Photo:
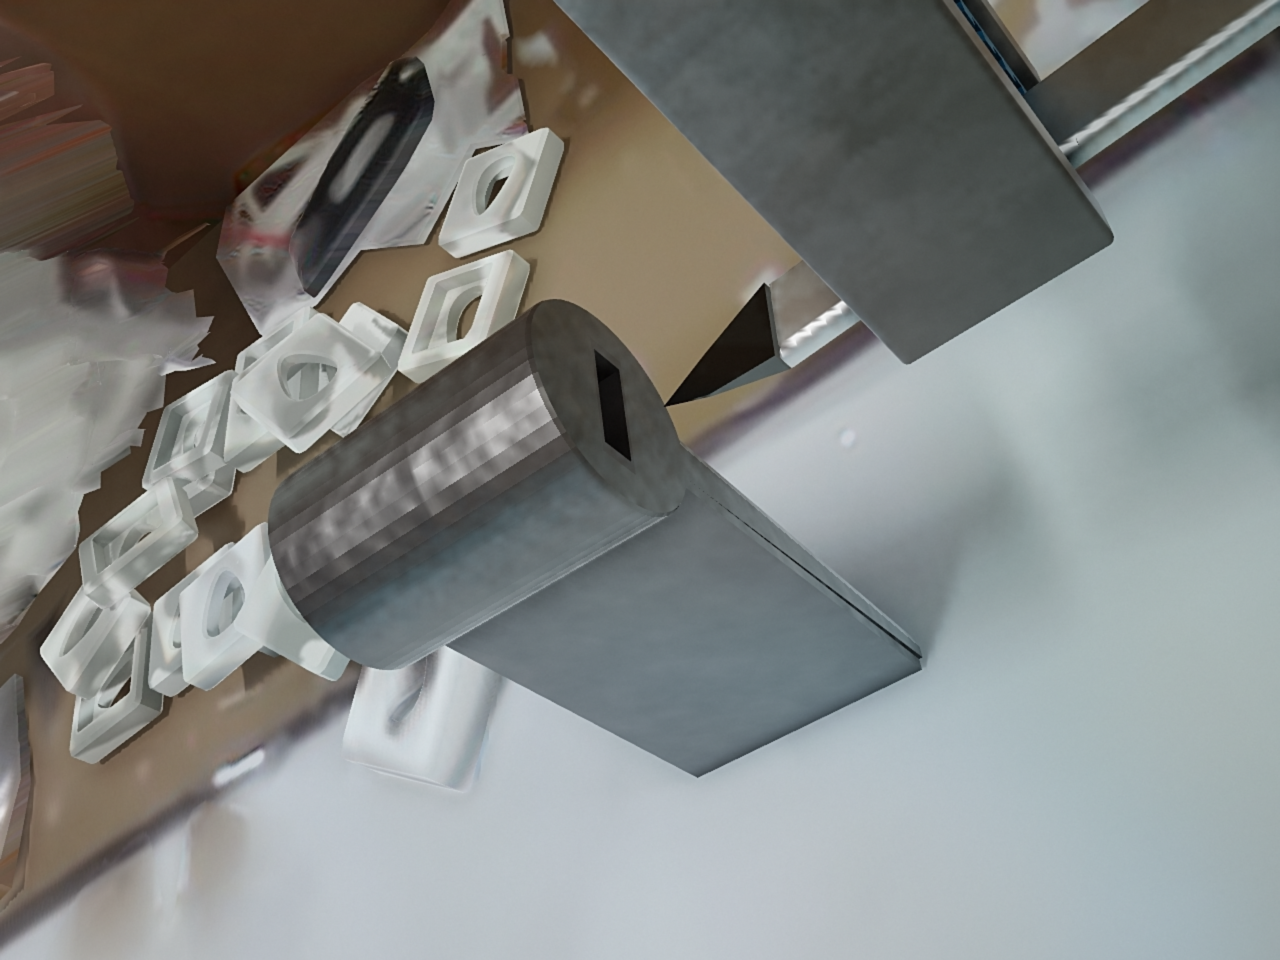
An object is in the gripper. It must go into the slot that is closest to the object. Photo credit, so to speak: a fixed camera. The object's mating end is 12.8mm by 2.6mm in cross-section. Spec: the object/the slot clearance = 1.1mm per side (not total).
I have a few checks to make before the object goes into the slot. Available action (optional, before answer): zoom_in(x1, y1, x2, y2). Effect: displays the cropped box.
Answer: zoom_in(550, 290, 850, 590)
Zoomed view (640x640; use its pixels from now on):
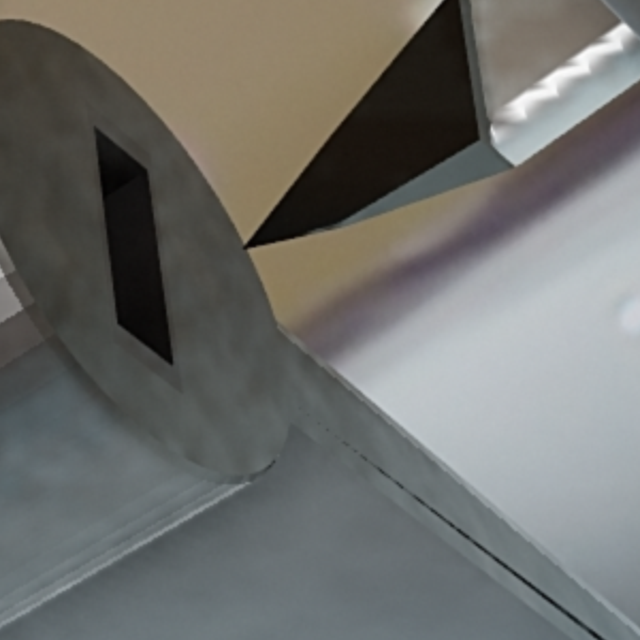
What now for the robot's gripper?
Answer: Tilt the object's rear end 4° toward the bottom of the picture and 4° away from the viewer, pivoting on its leading end. Roll it 6° anticlockwise, as seen from its rear end. Shift the object 3.4 mm toward the top of the picture and 1.4 mm toward the viewer. Then slide it straight in.
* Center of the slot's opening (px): (133, 243)
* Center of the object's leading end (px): (241, 250)
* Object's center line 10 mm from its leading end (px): (381, 148)
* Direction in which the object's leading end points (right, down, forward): [-0.72, 0.51, 0.47]
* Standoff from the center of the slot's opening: 4.6 mm
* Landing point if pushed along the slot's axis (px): (174, 291)
